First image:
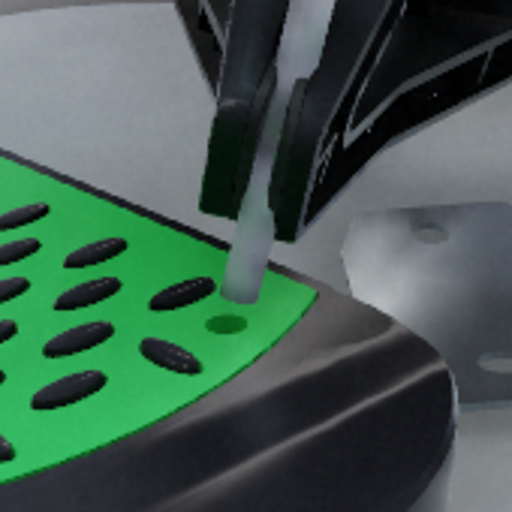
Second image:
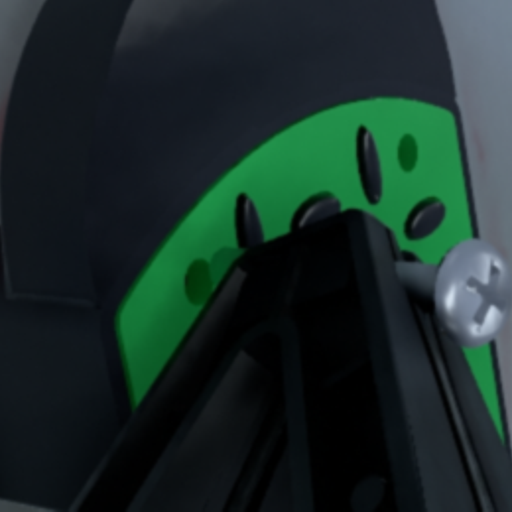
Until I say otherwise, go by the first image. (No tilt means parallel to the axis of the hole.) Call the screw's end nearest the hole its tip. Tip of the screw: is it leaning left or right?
Left.
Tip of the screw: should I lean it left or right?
Right.
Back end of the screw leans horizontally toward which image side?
Right
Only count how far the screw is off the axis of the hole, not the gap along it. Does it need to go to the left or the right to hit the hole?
left
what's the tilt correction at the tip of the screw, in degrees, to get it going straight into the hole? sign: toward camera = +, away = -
-5°
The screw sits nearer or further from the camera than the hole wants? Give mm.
Nearer, 1.1 mm.
